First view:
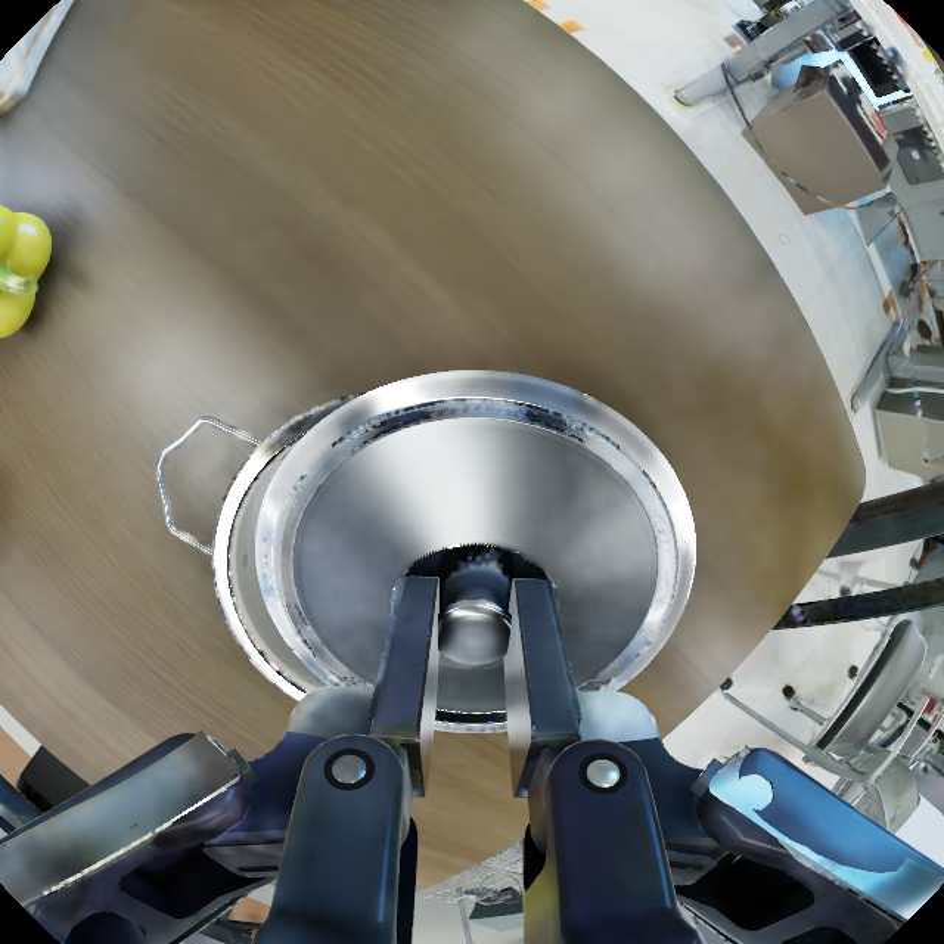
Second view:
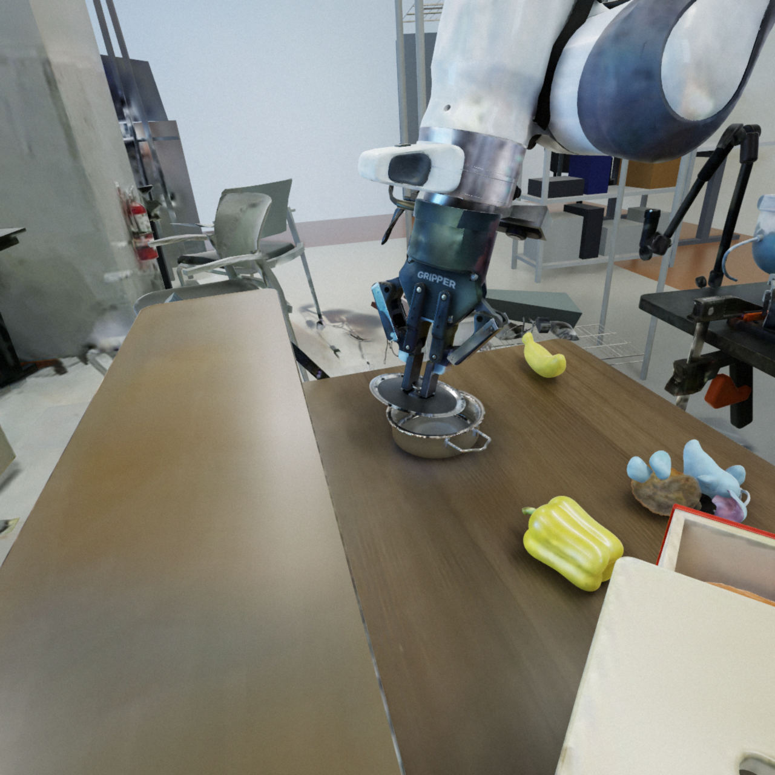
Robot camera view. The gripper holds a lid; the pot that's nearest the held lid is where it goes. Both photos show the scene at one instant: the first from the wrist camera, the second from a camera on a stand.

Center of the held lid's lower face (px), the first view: x=474, y=601
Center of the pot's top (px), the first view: x=398, y=593
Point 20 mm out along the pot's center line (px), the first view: x=399, y=637
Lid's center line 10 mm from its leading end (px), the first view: x=474, y=632
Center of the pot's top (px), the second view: x=435, y=409
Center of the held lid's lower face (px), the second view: x=417, y=394
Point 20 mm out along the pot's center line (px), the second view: x=434, y=392
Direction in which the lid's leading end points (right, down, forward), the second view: [-0.17, 0.90, 0.41]
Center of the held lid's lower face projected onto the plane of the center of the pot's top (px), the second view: x=417, y=408
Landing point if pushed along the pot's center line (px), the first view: x=464, y=569
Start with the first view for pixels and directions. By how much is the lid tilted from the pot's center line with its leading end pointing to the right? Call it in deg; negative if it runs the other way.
11
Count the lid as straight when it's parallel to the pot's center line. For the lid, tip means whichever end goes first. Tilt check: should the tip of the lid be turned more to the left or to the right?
left
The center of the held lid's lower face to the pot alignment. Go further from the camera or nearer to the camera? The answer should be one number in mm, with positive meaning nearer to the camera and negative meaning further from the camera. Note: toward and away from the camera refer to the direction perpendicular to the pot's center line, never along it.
-3.9
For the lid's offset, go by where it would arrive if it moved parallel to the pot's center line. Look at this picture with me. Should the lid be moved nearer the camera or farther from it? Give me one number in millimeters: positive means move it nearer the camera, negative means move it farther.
-3.9 mm
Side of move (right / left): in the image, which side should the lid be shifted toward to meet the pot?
Left
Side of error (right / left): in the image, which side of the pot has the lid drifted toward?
Right
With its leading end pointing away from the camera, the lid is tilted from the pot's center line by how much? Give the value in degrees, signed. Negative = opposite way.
-9
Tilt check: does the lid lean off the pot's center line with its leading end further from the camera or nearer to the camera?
Nearer
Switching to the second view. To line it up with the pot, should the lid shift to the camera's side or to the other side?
the camera's side
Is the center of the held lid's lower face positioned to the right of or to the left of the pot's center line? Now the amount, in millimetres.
Left, 17.6 mm
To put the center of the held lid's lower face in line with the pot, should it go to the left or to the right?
Right
